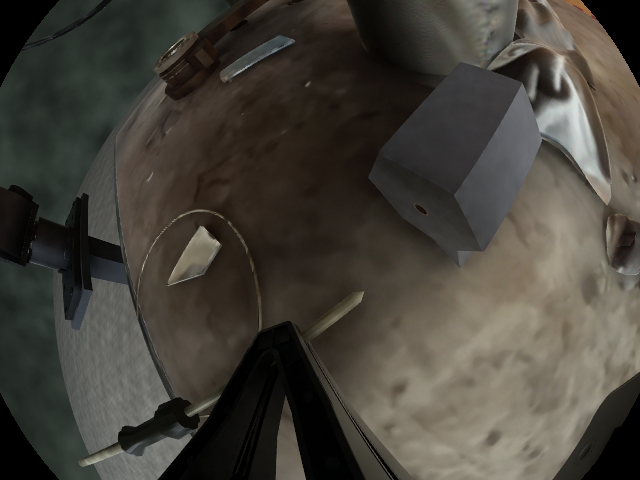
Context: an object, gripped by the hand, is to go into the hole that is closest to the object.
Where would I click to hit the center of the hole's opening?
(420, 209)
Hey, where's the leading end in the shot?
(364, 290)
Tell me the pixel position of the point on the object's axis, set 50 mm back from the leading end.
(241, 380)
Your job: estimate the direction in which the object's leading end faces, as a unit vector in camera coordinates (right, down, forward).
[0.79, -0.60, 0.12]
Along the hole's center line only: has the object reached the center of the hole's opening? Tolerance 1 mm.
no
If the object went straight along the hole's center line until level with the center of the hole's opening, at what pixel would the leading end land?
(425, 217)
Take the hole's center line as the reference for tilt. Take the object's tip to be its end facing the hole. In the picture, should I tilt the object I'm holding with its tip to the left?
Yes
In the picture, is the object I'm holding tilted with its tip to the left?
No
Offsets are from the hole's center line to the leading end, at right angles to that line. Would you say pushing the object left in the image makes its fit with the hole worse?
No
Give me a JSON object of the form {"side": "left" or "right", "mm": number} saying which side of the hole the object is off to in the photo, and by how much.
{"side": "right", "mm": 2.6}
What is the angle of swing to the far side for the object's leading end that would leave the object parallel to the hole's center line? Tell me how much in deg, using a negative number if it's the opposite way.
-11.5
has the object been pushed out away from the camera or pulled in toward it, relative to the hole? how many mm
pushed out away from the camera, 3.1 mm
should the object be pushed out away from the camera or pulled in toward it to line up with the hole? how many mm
pulled in toward the camera, 3.1 mm
